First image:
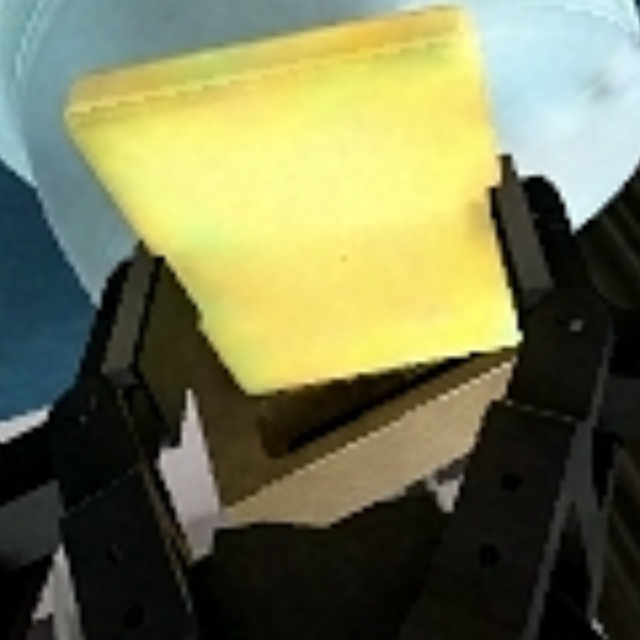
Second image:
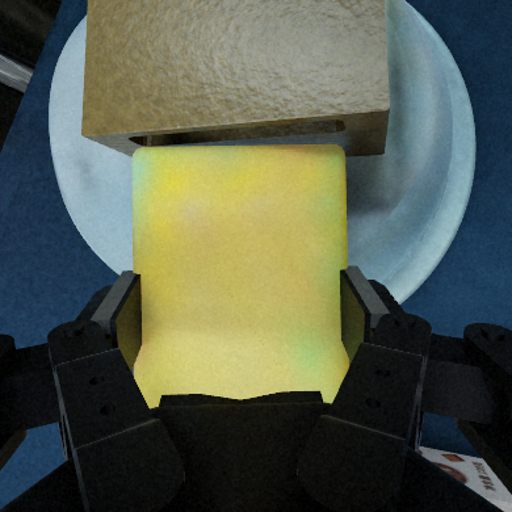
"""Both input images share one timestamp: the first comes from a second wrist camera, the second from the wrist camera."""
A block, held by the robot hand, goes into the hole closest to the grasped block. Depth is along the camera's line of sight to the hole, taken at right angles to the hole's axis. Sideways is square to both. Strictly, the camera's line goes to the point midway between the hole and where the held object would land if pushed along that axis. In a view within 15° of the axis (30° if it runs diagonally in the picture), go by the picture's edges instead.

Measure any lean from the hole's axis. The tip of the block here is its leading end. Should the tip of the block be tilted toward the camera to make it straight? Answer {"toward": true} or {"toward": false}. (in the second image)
{"toward": false}
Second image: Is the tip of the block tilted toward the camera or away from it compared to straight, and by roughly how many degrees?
Toward the camera, 8°
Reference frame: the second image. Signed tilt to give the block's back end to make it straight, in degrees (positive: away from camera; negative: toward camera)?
-8°
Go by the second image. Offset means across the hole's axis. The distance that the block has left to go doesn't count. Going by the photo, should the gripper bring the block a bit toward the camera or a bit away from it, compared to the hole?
A bit toward the camera, 3.4 mm.
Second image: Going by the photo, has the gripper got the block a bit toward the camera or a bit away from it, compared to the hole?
A bit away from the camera, 3.4 mm.
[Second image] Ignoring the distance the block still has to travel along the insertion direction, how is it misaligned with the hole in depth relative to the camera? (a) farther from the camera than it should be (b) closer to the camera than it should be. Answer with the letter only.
a
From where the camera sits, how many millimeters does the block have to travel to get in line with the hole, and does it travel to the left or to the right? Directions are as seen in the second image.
2.2 mm, to the left
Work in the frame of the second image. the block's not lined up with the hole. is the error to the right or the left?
to the right
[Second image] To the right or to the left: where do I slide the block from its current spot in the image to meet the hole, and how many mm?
To the left, 2.2 mm
